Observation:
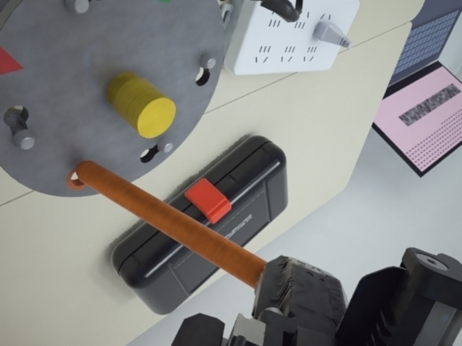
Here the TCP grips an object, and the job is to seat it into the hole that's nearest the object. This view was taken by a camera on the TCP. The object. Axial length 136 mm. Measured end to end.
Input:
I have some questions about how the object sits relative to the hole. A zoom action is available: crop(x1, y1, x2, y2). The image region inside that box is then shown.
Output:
crop(20, 110, 170, 260)
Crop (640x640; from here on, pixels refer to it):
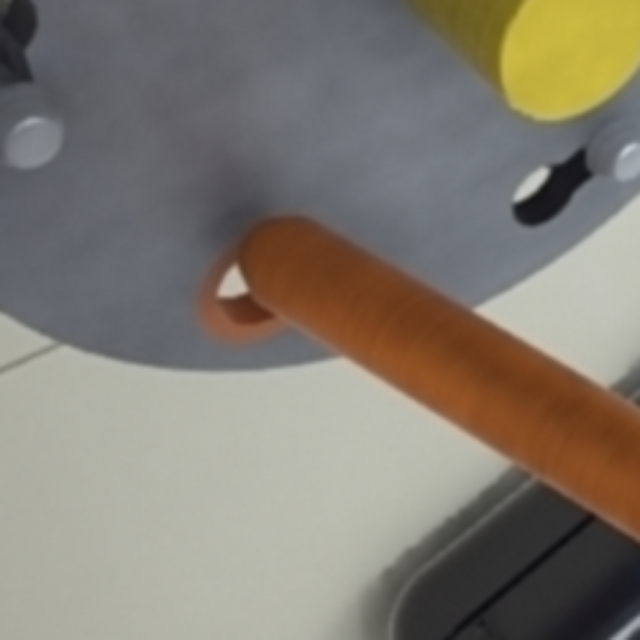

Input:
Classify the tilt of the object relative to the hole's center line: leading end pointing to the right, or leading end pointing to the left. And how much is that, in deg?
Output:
left, 13°

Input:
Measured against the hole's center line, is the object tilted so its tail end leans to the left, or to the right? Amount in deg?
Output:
right, 13°
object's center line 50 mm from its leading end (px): (568, 430)
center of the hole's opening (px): (265, 283)

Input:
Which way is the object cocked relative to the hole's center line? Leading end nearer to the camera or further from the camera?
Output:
further

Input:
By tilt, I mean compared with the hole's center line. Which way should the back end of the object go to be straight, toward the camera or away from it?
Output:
Away from the camera, by 2°.
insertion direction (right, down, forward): [-0.67, -0.57, 0.48]
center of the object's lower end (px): (265, 248)
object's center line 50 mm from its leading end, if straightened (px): (501, 511)

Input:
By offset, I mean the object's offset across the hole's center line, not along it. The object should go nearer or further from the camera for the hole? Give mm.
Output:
Further, 9.9 mm.

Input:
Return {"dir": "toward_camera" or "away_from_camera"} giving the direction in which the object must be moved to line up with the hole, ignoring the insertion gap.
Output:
{"dir": "away_from_camera"}
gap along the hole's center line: 4.5 mm
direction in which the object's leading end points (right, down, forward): [-0.80, -0.40, 0.44]
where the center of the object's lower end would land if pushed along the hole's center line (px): (247, 227)
